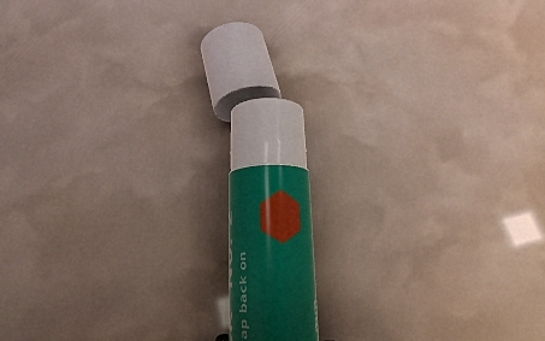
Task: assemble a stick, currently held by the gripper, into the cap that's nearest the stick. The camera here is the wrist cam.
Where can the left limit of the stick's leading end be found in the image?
(231,113)
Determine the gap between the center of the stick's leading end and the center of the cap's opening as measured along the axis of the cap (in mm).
9.6
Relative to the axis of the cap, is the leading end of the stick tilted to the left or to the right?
Right
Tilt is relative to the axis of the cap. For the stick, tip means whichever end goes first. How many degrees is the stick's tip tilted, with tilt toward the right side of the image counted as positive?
13°
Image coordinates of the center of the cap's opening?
(248,104)
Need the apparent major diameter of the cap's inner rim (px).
66
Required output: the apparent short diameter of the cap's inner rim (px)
32
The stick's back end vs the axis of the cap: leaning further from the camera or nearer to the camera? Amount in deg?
6° further
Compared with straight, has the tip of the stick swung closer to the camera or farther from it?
closer
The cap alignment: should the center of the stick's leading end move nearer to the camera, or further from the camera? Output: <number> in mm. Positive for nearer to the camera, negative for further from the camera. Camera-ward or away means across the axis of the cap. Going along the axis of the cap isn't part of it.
-11.2
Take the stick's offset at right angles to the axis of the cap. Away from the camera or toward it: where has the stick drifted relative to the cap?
Toward it
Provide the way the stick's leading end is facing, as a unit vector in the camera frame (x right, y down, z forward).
[-0.03, -0.96, 0.29]
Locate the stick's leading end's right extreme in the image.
(303,109)
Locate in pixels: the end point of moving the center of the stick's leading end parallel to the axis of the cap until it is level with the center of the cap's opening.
(258,79)
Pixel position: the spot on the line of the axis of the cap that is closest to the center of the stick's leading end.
(255,134)
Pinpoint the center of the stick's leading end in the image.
(267,111)
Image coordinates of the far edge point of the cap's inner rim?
(252,119)
